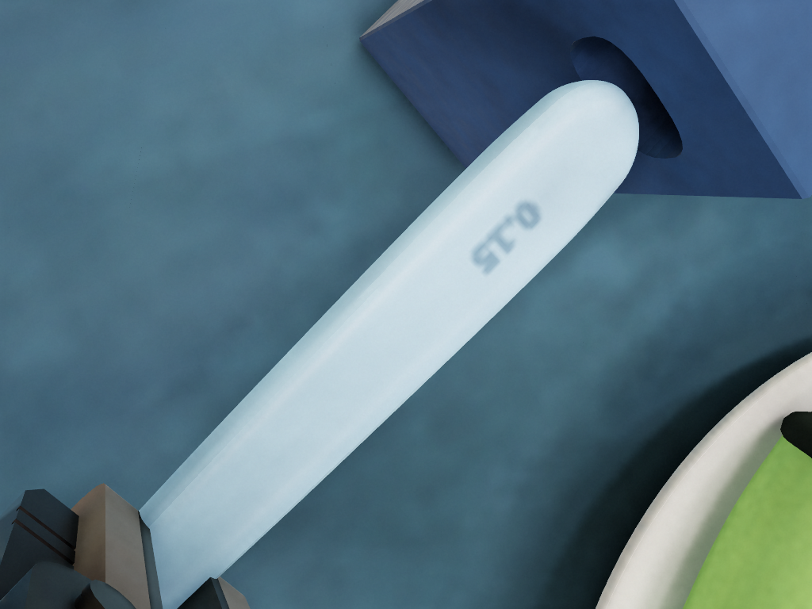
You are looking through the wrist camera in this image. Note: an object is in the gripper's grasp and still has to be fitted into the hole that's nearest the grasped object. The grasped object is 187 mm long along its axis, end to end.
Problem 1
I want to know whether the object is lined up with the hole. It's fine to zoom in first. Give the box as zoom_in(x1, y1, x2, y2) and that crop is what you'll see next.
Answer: zoom_in(330, 0, 800, 470)
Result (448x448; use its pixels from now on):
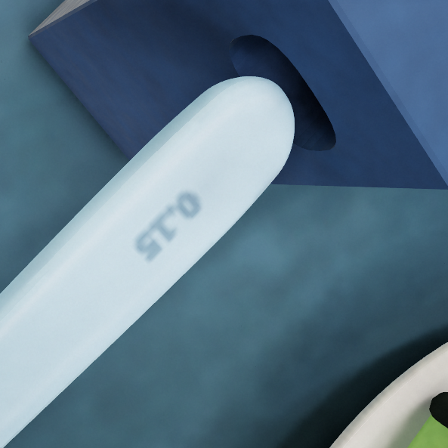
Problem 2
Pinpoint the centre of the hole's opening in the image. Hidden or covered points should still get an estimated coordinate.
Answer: x=281, y=95
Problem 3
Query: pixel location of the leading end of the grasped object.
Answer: x=283, y=92
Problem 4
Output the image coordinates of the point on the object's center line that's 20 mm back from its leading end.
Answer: x=170, y=199
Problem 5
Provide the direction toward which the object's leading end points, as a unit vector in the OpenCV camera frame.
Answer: [0.73, -0.69, 0.02]
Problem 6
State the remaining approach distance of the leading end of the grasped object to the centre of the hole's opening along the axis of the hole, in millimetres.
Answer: 1 mm
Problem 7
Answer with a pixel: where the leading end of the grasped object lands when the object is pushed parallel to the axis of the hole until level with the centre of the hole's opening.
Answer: x=290, y=85
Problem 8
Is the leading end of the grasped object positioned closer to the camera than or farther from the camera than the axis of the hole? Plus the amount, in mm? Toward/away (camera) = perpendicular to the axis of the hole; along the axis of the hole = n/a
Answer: 3 mm closer
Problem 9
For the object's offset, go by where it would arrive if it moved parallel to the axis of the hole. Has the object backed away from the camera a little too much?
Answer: No
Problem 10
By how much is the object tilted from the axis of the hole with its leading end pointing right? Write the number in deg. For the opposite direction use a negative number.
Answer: 3
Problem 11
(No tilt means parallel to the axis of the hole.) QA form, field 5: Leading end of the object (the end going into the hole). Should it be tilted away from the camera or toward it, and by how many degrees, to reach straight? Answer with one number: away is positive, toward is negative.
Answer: 7°
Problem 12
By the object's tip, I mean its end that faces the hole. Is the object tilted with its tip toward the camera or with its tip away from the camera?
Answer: It's tilted 7° with its tip toward the camera.
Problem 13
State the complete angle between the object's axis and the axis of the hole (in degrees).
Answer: 7
